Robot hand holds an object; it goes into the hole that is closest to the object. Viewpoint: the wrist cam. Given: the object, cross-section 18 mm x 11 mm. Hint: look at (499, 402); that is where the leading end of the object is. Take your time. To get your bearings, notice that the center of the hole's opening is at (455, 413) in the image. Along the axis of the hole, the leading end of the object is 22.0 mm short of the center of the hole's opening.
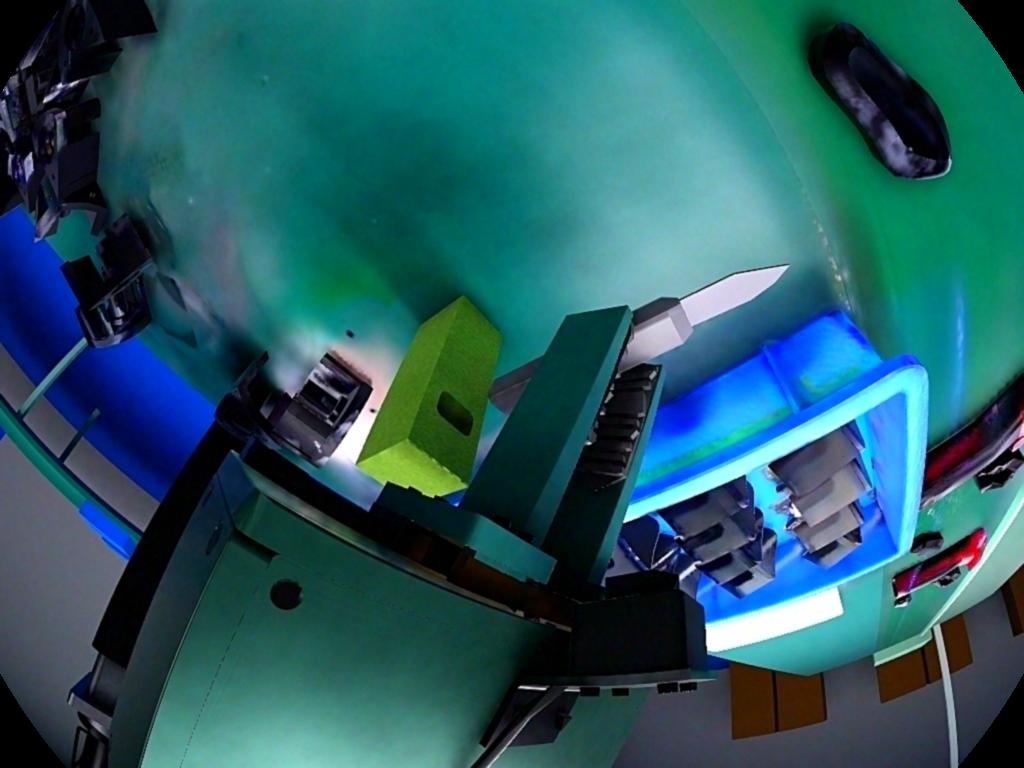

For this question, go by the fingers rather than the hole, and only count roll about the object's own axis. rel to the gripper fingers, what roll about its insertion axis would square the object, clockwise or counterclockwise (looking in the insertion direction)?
clockwise
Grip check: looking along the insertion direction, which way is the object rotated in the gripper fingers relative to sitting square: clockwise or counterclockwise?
Counterclockwise
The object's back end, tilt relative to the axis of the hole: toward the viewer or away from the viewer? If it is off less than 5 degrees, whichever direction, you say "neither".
neither
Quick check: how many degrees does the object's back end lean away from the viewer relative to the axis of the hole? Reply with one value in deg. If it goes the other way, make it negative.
3
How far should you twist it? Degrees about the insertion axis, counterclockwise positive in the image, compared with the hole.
-10
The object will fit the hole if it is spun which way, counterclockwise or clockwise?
clockwise
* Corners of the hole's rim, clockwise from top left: (442, 387), (474, 416), (469, 439), (435, 410)
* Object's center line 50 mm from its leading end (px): (617, 347)
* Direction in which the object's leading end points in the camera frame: [-0.81, 0.39, 0.44]
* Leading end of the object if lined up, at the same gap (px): (495, 393)
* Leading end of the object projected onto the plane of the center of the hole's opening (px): (459, 421)
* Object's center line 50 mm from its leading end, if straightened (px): (614, 346)
